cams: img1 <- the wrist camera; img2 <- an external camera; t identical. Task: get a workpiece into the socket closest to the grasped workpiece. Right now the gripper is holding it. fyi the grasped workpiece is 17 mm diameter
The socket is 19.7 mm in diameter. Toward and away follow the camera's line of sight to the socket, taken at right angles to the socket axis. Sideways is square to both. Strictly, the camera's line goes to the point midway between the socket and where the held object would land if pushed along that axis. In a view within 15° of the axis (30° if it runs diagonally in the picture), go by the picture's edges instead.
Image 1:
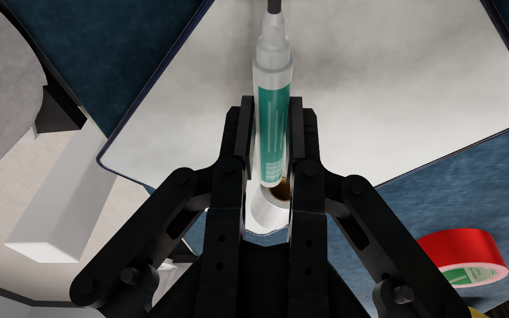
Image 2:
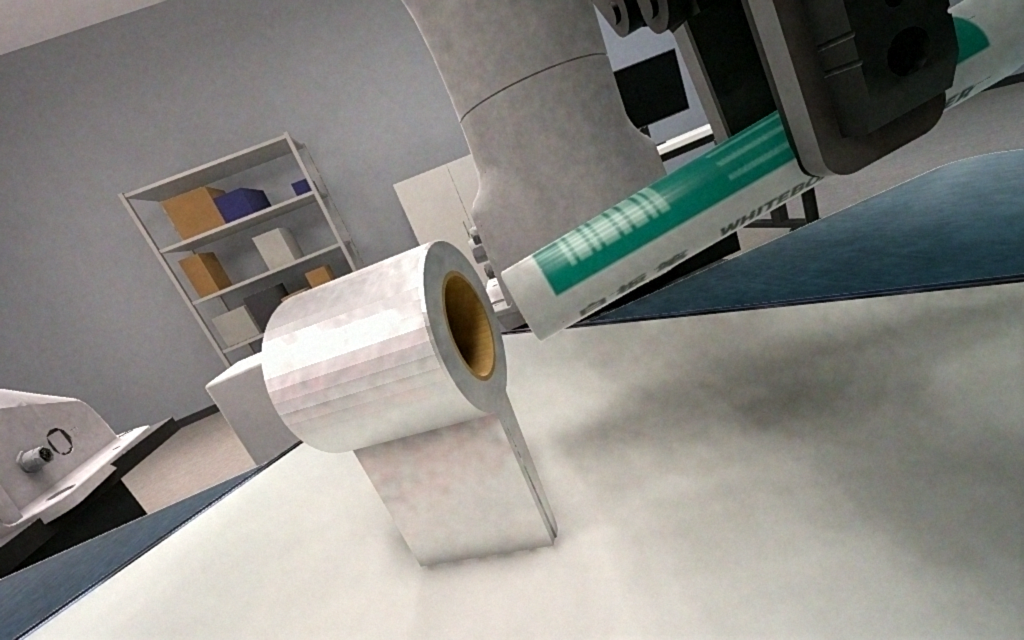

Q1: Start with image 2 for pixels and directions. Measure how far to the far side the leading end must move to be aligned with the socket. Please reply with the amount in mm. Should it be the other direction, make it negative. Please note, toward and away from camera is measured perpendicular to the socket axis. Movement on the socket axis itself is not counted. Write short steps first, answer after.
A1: Image 2: leading end at x=520, y=307, socket at x=471, y=325
Image 1: leading end at x=269, y=176, socket at x=282, y=188
Let g be the gap along the axis, d the offset away from image 2's camera, and s the offset downward in image 2
s ≈ -0.2 mm
In image 2 it looks 11.0 mm out along the axis: 0.93 g + 0.36 d = 11.0
In image 1 it looks -12.0 mm across the axis (right is positive): -0.99 d - 0.15 s = -12.0
Solving: g = 7.1 mm, d = 12.2 mm
Answer: -12.2
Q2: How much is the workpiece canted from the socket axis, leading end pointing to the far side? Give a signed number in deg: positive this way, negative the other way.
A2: -11
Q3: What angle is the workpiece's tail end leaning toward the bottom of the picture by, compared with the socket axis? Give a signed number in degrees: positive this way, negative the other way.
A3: -12
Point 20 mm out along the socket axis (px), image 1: x=291, y=172
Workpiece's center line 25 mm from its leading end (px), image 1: x=270, y=158
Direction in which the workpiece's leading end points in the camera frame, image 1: [0.03, 0.51, 0.86]
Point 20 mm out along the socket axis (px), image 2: x=571, y=292
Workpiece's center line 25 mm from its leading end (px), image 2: x=624, y=247
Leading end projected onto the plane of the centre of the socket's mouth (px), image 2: x=490, y=317
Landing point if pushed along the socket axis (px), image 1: x=267, y=182
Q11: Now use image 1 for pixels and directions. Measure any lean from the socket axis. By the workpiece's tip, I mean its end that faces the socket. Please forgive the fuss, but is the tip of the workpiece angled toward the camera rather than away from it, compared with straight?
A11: No
